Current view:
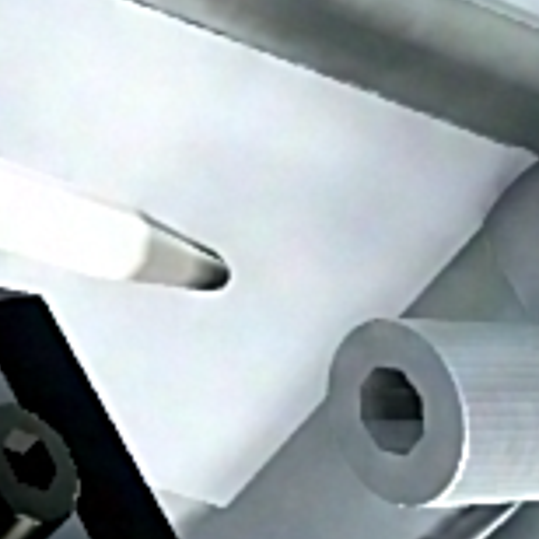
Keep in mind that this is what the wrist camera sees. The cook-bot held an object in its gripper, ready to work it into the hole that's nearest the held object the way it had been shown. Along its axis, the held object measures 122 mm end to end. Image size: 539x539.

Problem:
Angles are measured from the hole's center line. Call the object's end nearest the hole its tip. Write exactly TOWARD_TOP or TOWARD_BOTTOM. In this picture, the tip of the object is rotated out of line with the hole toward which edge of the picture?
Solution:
TOWARD_BOTTOM
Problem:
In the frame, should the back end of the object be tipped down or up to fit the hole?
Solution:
down
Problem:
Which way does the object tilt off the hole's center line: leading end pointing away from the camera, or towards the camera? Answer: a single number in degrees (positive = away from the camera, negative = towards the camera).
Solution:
+7
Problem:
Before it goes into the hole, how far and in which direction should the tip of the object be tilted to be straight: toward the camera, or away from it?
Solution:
7° toward the camera
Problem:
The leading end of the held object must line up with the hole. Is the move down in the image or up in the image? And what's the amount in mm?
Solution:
down, 13.3 mm
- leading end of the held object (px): (220, 275)
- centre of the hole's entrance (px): (390, 409)
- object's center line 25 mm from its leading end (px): (29, 213)
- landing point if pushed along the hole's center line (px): (403, 286)
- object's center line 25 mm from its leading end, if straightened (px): (9, 262)
